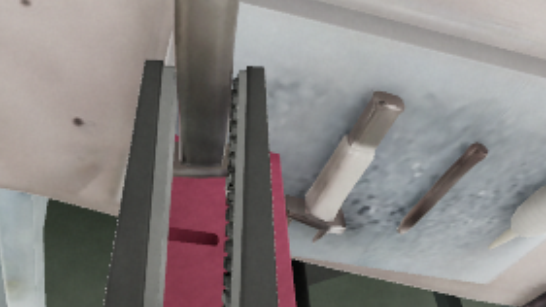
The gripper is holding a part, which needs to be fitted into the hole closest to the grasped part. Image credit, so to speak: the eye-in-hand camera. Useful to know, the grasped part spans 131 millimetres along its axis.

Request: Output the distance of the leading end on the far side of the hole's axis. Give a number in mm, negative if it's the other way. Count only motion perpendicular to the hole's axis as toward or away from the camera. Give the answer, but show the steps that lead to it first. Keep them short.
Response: Leading end at (197, 196), hole at (188, 236)
Gap along the axis ≈ 43.9 mm
Pushed straight in, it lands at (175, 252)
Its miss has a component of 19.5 px toward the camera
Scale that way ≈ 1.88 px/mm
Offset = 19.5 / 1.88 = 10.4 mm
Answer: -10.4
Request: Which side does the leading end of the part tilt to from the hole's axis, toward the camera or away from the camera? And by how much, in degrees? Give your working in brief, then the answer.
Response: Leading end at (197, 196)
50 mm back along its center line: (199, 127)
If it were straight, that would be at (231, 109)
The difference has a component of 24.5 px toward the camera
At about 2.09 px/mm, that's 24.5 / 2.09 = 11.7 mm
Its rear end leans asin(11.7 / 50) = 14° that way, so its leading end points away from the camera
Answer: 14 degrees away
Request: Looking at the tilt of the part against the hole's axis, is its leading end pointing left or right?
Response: right
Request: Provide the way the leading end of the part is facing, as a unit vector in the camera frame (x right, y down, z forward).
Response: [-0.07, 0.58, 0.81]
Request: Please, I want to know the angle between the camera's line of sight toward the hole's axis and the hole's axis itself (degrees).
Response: 33
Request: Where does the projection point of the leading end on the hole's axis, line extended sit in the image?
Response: (210, 180)
